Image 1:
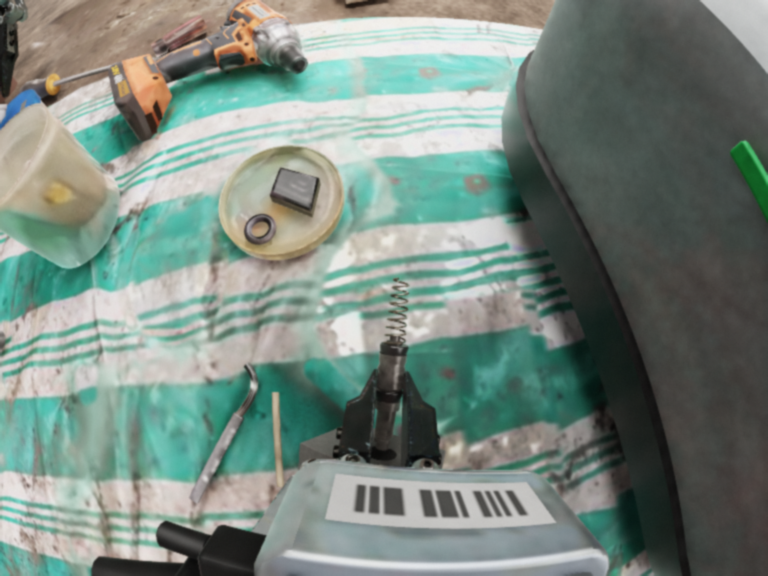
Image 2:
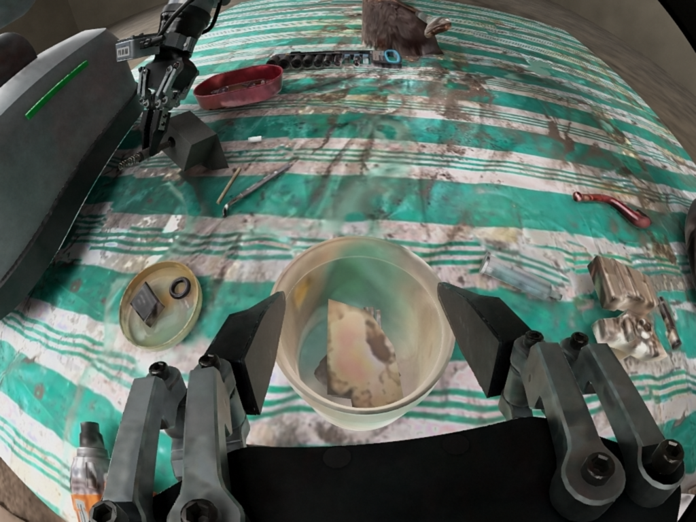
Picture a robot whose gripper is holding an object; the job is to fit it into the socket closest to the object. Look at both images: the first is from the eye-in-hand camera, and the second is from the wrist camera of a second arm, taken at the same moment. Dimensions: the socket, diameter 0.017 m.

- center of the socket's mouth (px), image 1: [380, 453]
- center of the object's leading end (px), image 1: [382, 447]
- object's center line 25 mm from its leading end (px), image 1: [387, 403]
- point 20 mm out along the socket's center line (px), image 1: [385, 418]
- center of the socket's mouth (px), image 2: [171, 142]
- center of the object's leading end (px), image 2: [169, 143]
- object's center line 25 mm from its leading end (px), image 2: [156, 149]
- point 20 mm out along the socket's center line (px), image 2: [160, 147]
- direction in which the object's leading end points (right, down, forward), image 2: [0.36, -0.55, 0.75]
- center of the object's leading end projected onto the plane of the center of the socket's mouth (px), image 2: [171, 142]
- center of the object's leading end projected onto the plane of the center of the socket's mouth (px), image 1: [381, 453]
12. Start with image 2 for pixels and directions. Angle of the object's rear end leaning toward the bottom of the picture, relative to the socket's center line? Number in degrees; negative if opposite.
-1
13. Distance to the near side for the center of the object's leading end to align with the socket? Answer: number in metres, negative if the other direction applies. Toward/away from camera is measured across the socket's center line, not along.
0.0004
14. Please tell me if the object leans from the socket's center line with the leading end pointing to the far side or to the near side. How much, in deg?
2° to the far side
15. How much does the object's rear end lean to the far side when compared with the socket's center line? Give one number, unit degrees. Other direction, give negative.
-2
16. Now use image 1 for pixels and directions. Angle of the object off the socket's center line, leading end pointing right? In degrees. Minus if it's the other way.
1
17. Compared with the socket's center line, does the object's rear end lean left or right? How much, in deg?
1° left
